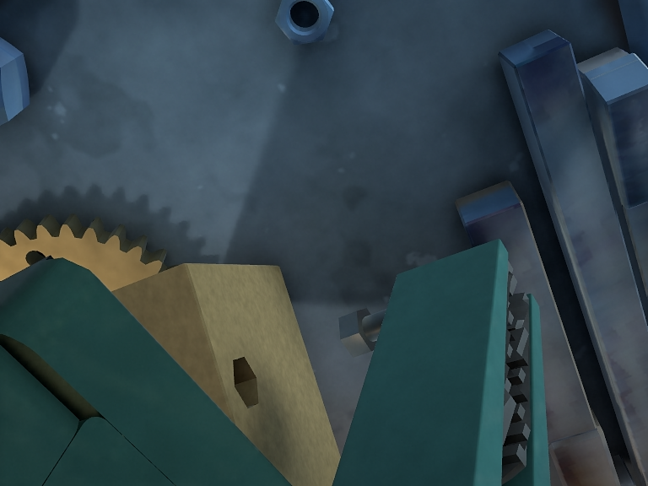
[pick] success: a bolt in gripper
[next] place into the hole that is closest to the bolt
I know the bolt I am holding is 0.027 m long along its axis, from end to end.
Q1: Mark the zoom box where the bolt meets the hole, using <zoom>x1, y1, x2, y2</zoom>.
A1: <zoom>160, 236, 410, 486</zoom>
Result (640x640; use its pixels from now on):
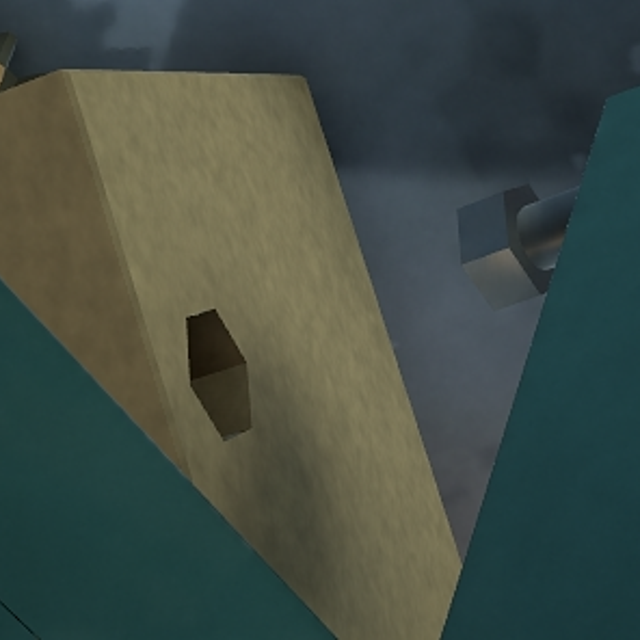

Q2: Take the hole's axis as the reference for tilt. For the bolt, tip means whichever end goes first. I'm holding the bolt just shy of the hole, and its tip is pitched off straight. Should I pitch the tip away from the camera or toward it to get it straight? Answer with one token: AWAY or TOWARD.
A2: TOWARD

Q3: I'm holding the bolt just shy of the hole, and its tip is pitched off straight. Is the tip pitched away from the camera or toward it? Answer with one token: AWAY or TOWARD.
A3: AWAY

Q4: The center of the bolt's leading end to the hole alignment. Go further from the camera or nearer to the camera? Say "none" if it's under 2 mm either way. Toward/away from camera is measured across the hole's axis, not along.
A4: Nearer

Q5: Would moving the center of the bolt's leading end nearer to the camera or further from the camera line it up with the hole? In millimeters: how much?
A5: Nearer, 3.5 mm

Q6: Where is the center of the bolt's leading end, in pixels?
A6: (488, 255)

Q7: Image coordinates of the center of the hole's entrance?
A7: (219, 373)

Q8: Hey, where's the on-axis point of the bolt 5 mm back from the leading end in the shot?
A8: (534, 238)

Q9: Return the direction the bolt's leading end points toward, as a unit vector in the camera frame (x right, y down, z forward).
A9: [-0.82, 0.37, 0.44]

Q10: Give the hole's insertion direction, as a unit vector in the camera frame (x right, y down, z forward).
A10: [-0.91, 0.34, 0.26]

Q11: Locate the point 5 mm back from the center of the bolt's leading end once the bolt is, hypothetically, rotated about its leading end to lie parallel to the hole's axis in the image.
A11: (538, 238)

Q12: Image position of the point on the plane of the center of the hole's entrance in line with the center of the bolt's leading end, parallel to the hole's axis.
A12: (226, 341)
